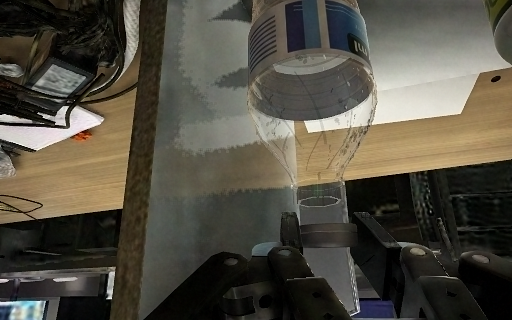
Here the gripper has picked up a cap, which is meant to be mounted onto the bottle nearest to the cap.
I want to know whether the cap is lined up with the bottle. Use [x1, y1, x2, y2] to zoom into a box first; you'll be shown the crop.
[270, 180, 370, 280]
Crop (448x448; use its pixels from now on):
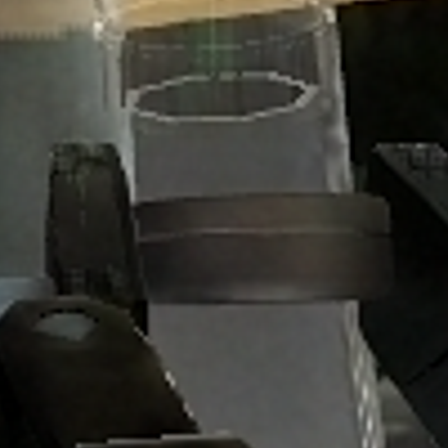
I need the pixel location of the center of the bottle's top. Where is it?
x=218, y=99
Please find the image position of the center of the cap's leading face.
x=252, y=203
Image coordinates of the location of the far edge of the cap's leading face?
x=252, y=212
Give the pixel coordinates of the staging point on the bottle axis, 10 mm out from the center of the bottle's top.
x=226, y=193
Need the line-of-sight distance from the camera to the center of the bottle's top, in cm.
17.3 cm
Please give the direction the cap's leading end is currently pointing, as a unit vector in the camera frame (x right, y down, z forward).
[-0.02, -0.97, 0.25]
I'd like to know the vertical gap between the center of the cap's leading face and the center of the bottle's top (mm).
11.9
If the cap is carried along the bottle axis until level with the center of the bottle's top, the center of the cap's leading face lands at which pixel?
x=241, y=88
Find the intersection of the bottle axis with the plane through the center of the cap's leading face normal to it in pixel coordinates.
x=227, y=212
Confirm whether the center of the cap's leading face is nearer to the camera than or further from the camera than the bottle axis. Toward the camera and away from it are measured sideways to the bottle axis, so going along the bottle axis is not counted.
nearer
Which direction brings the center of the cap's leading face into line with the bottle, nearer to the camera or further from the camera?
further
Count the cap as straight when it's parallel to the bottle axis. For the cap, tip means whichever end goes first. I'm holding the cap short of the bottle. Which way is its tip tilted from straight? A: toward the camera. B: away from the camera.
A
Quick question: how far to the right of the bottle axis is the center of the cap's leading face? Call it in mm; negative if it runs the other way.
2.5
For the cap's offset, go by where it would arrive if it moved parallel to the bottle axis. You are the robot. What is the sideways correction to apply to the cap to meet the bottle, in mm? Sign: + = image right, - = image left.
-2.5 mm
